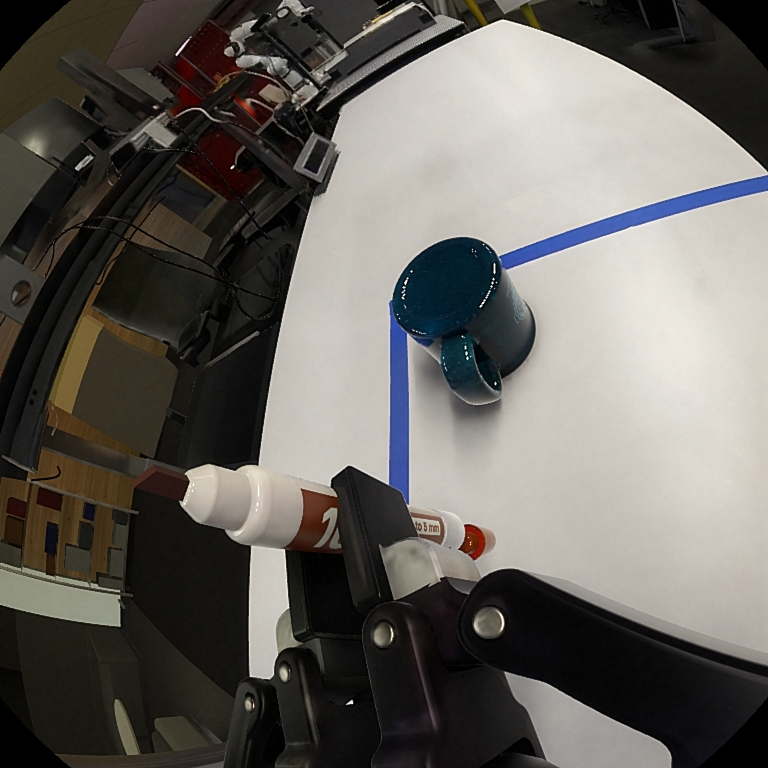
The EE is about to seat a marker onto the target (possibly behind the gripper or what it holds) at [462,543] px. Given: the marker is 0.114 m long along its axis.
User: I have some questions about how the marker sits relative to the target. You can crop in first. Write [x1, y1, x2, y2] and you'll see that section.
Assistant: [390, 480, 490, 580]
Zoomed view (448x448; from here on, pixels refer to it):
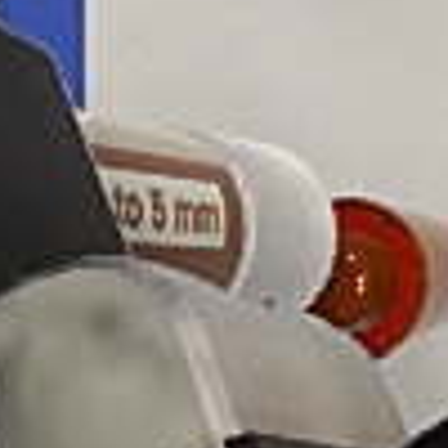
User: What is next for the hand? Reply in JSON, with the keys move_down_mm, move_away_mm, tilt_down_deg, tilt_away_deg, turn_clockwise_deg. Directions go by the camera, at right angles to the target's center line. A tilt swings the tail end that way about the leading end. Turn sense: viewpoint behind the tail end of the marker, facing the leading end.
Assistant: {"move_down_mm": 5.0, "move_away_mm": 2.7, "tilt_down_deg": 2, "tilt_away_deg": 0, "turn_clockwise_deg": 0}
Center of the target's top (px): [324, 284]
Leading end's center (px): [246, 239]
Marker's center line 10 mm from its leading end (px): [193, 235]
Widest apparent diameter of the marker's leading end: 194 px
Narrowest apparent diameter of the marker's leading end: 175 px
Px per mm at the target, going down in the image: 9.3
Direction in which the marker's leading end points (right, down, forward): [0.60, 0.39, 0.70]
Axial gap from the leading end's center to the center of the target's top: 23.2 mm
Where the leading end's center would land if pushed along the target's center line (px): [346, 236]
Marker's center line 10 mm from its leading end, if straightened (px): [194, 240]
